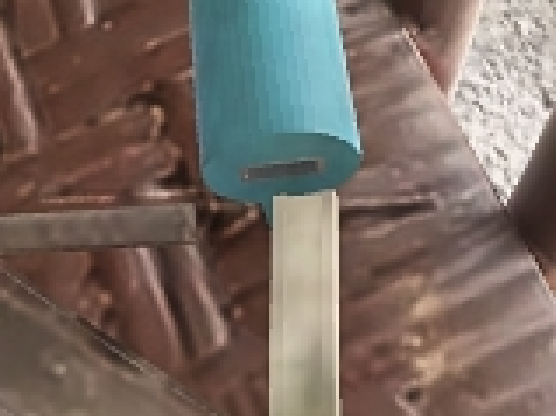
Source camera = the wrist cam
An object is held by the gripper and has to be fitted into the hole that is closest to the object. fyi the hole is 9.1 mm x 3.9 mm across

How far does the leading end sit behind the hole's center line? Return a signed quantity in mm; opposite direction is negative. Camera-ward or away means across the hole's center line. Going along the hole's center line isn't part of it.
2

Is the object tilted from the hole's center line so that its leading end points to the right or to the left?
right

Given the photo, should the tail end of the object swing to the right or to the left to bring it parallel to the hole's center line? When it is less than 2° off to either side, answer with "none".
right

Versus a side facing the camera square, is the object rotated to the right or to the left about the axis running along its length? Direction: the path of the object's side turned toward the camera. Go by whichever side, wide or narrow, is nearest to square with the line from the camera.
left

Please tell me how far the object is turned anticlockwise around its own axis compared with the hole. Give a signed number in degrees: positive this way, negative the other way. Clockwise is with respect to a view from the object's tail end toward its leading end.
13

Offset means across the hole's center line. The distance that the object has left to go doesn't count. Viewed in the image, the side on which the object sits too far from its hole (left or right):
Right

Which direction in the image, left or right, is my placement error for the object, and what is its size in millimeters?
Right, 3 mm
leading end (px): x=305, y=197
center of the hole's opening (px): x=282, y=170
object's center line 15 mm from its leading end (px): x=304, y=307
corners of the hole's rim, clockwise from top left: x=246, y=167, x=316, y=159, x=317, y=172, x=248, y=180
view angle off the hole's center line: 64°
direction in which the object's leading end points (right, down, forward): [0.00, -0.90, 0.45]
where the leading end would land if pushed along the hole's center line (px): x=302, y=175
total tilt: 7°
